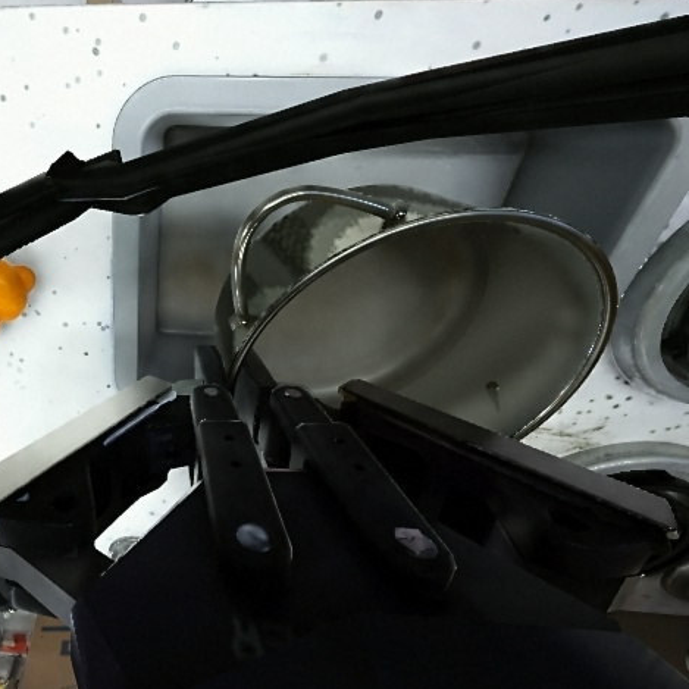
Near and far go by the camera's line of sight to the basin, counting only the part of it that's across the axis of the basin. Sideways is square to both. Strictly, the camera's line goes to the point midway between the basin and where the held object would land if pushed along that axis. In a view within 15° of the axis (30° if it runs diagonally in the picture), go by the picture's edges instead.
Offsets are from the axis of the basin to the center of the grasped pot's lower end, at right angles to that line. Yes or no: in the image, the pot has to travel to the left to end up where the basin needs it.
No

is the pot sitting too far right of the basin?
no

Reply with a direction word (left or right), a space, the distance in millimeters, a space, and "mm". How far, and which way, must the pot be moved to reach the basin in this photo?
right 12.8 mm

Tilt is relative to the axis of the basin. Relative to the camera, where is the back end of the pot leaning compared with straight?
Away from the camera

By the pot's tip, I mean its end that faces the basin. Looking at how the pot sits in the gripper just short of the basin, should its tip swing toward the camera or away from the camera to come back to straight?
Its tip should swing 8° away from the camera.
